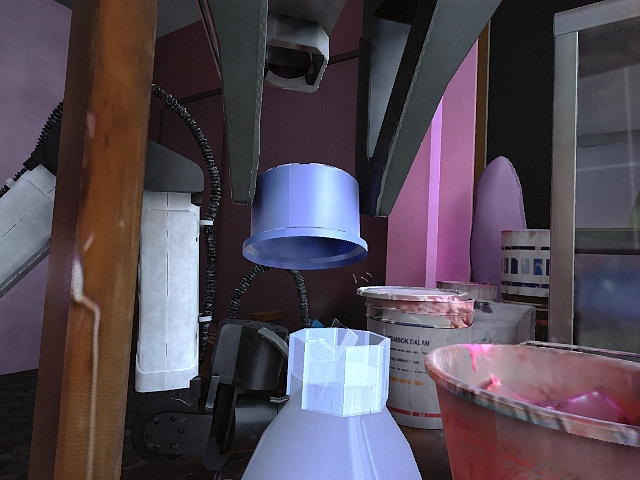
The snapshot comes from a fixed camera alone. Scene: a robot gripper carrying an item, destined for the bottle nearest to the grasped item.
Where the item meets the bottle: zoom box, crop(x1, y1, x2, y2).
crop(80, 80, 430, 430)
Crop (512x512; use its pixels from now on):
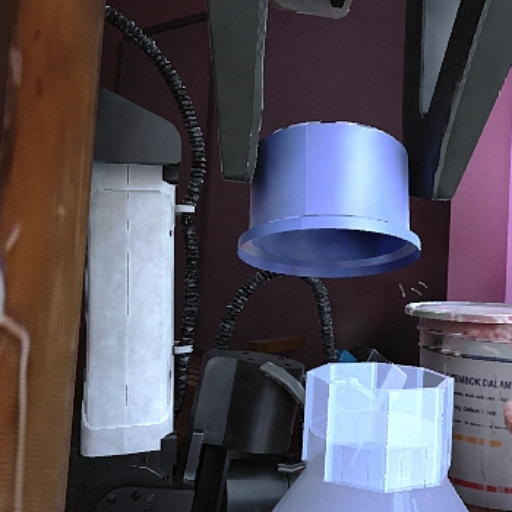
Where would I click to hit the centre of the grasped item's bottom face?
[329, 256]
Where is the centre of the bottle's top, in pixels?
[381, 375]
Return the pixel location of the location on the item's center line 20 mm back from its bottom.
[330, 156]
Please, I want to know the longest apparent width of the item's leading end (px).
183 px
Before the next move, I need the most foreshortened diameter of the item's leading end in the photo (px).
49 px
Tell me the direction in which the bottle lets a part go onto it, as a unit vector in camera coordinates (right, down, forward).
[-0.05, 1.00, -0.05]
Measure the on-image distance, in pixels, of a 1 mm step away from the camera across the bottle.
1.1
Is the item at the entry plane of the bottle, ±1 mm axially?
No
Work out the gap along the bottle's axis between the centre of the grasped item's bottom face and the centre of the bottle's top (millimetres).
21.6 mm
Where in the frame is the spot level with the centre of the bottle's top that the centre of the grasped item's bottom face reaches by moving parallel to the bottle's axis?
[322, 376]
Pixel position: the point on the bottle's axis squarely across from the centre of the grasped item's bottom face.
[387, 259]
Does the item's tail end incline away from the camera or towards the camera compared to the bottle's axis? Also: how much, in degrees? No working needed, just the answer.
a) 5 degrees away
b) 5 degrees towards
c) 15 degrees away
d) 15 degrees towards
c
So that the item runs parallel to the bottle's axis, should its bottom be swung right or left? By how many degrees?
Left, 4 degrees
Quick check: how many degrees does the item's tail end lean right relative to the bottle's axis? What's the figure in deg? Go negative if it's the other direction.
-4
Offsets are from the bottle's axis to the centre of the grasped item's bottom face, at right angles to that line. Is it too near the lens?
Yes
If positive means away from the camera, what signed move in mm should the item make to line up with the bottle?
+4.2 mm
